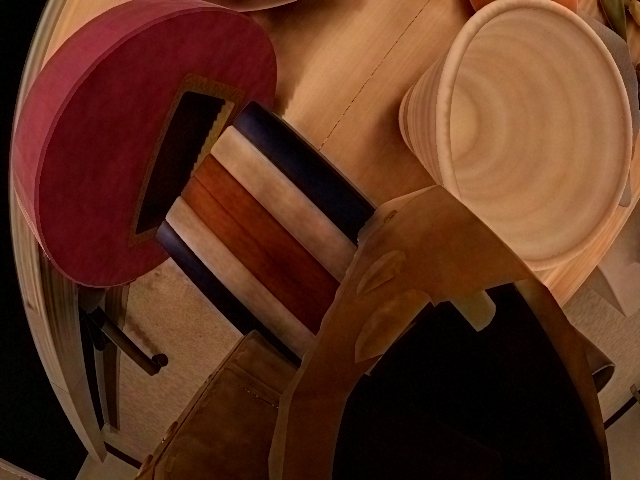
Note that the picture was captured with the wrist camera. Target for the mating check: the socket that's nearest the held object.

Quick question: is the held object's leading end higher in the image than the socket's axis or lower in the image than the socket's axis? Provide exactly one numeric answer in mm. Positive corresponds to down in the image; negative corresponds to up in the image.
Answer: -6

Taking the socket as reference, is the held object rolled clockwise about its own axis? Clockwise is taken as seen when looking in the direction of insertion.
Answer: yes

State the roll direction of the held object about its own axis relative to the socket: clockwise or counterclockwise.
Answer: clockwise

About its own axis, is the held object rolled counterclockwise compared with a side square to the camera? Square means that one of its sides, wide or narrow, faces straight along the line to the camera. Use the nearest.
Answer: yes

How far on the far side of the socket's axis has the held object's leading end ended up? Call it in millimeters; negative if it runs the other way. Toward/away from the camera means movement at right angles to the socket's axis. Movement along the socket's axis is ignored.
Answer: -6

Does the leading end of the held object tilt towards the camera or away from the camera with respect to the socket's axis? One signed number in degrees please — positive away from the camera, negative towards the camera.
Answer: -2

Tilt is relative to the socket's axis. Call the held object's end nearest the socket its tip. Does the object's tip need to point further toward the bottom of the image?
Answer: Yes

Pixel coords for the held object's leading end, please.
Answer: [217, 173]

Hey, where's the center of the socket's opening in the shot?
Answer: [182, 165]

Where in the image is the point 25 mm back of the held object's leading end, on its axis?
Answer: [264, 222]

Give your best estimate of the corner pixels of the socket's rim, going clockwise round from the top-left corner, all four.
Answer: [184, 90], [236, 102], [184, 216], [134, 235]

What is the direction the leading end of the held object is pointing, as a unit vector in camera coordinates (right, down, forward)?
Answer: [-0.70, -0.71, -0.01]

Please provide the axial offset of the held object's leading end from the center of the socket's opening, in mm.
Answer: 18

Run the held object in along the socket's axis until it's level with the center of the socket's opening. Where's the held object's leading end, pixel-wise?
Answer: [184, 149]

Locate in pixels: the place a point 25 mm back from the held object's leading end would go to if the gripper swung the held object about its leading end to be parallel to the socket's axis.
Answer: [272, 212]
